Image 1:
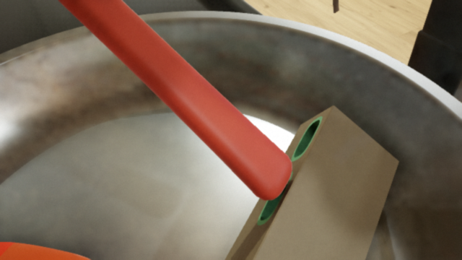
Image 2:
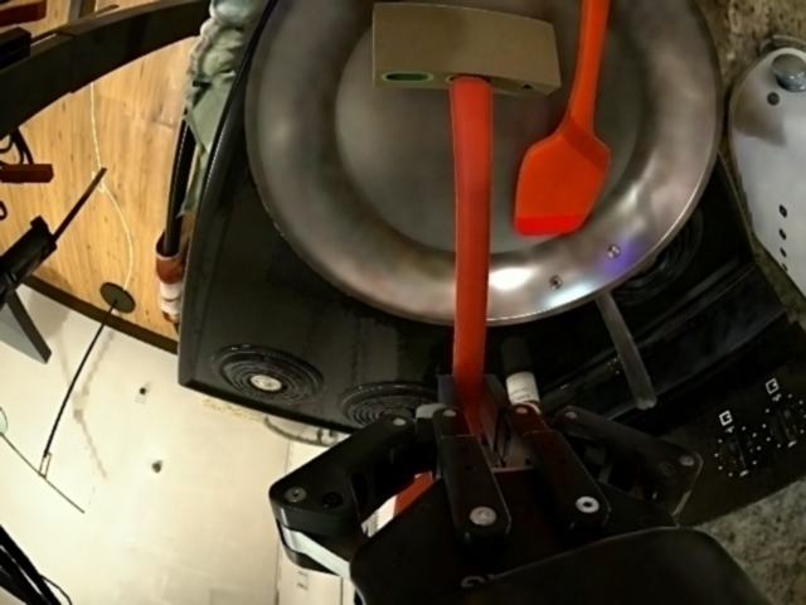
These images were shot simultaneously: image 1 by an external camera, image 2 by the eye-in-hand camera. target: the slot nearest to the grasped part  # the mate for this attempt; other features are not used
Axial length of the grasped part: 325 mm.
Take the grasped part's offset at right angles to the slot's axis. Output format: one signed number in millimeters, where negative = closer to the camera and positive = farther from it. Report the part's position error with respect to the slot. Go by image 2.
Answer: -7.5

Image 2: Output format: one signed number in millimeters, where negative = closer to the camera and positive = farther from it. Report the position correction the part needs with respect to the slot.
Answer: 7.5

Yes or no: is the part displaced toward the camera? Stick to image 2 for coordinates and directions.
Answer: Yes

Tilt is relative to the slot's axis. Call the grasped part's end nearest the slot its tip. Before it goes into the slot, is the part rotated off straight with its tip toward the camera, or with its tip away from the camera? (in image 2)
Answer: It's rotated with its tip away from the camera.

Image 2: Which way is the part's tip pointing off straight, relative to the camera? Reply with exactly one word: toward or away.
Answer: away
